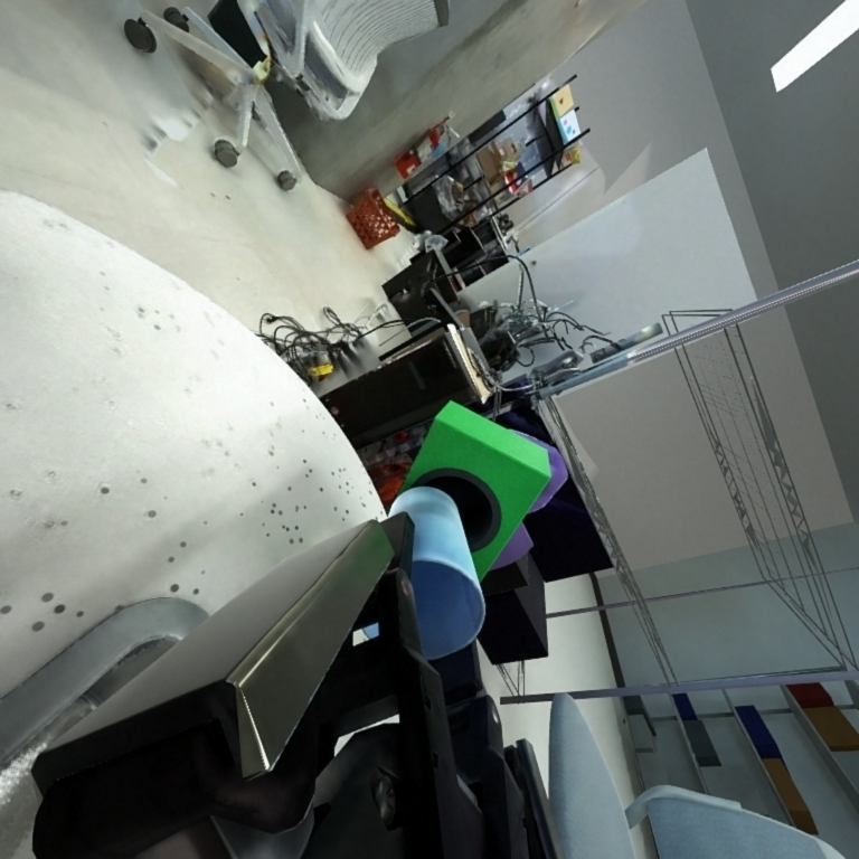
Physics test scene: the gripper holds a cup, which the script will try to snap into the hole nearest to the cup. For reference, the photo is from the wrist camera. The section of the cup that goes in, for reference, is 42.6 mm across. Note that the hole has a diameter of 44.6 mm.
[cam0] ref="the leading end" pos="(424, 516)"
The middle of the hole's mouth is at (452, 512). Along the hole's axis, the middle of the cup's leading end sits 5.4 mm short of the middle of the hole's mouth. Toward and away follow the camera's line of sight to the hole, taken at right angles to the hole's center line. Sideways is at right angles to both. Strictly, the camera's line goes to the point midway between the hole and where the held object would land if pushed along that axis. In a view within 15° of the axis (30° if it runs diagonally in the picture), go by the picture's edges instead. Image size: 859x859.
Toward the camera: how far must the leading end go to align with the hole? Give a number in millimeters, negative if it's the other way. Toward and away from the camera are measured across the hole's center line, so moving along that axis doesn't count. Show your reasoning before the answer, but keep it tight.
Leading end at (424, 516), hole at (452, 512)
Gap along the axis ≈ 5.4 mm
Pushed straight in, it lands at (426, 511)
Its miss has a component of 10.2 px away from the camera
Scale that way ≈ 1.51 px/mm
Offset = 10.2 / 1.51 = 6.8 mm
Answer: 6.8
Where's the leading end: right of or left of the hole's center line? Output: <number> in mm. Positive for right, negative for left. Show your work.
Leading end at (424, 516), hole at (452, 512)
Gap along the axis ≈ 5.4 mm
Pushed straight in, it lands at (426, 511)
Its miss has a component of 23.3 px left
Scale that way ≈ 1.79 px/mm
Offset = 23.3 / 1.79 = 13.0 mm
Answer: -13.0
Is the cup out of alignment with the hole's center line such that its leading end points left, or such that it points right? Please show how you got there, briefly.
Leading end at (424, 516)
50 mm back along its center line: (421, 581)
If it were straight, that would be at (391, 579)
The difference has a component of 28.3 px right
At about 2.4 px/mm, that's 28.3 / 2.4 = 11.8 mm
Its back end leans asin(11.8 / 50) = 14° that way, so its leading end points left
Answer: left
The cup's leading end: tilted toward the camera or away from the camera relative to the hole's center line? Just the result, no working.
away
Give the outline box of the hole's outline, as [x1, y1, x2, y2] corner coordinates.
[414, 475, 492, 546]
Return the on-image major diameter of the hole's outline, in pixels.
81 px
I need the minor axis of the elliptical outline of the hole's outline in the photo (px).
68 px
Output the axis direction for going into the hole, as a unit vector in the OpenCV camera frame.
[0.26, -0.30, 0.92]
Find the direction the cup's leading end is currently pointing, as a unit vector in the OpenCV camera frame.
[0.01, -0.30, 0.95]
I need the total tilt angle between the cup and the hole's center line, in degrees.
15°
